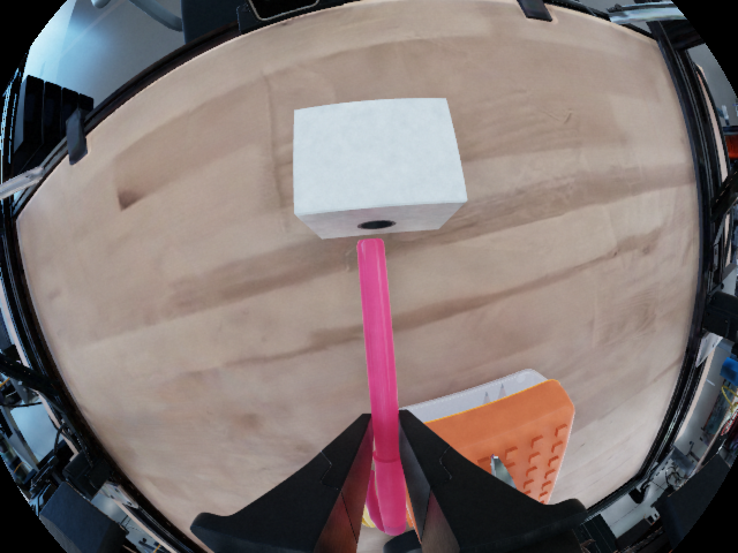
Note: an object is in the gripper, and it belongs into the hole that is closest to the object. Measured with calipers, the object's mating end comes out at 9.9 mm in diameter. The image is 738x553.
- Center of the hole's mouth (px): (376, 225)
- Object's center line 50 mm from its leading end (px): (382, 377)
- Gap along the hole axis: 7 mm
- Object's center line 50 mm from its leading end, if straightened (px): (381, 380)
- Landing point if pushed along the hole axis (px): (368, 221)
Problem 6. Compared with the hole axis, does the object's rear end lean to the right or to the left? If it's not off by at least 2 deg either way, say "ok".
ok
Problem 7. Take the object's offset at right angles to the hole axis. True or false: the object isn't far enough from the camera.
True
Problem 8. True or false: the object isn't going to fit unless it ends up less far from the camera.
False
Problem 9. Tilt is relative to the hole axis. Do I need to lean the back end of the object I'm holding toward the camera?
Yes.
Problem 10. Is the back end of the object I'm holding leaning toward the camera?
No.
